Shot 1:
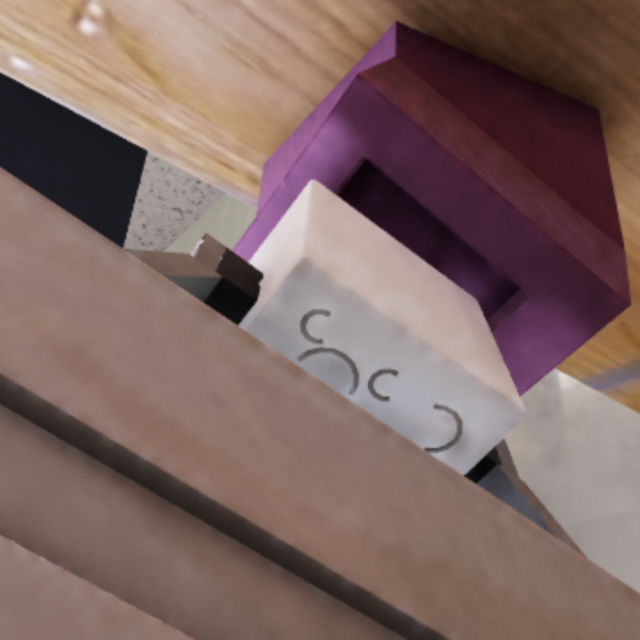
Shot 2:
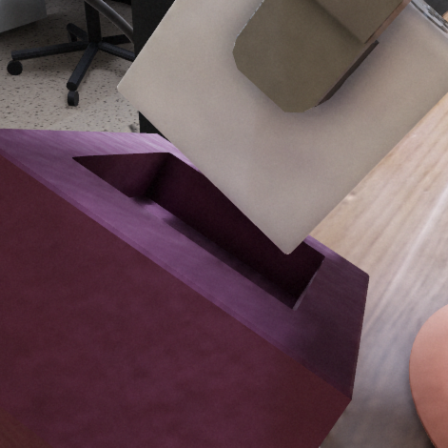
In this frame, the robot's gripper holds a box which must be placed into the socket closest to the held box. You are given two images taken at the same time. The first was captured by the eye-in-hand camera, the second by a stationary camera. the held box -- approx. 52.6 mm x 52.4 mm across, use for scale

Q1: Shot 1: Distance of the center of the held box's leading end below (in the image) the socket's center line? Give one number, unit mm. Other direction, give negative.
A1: -0.5

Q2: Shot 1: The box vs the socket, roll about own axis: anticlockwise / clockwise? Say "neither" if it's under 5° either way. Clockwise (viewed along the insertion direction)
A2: neither

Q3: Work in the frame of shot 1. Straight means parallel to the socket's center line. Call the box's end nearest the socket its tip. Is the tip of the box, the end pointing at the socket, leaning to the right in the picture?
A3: No

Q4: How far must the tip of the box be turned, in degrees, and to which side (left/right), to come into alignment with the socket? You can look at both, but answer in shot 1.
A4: 17.6 degrees, right

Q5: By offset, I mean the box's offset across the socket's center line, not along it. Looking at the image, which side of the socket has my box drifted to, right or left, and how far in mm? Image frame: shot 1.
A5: Left, 8.3 mm
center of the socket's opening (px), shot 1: (380, 298)
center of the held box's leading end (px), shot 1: (333, 317)
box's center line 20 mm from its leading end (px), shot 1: (333, 353)
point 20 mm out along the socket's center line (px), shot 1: (360, 329)
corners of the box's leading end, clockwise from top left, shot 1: (312, 176), (478, 299), (350, 436), (193, 333)
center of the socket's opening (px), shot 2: (218, 214)
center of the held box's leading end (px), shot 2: (245, 148)
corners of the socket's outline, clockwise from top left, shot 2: (69, 156), (169, 151), (325, 256), (295, 311)
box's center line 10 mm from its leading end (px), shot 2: (269, 119)
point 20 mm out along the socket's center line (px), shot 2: (261, 146)
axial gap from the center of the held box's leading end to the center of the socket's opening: 16.5 mm
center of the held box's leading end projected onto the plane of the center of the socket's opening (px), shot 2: (212, 202)
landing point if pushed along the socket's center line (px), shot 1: (351, 292)

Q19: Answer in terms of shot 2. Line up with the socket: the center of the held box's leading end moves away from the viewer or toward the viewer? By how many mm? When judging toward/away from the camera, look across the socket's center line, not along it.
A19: 7.8 mm toward
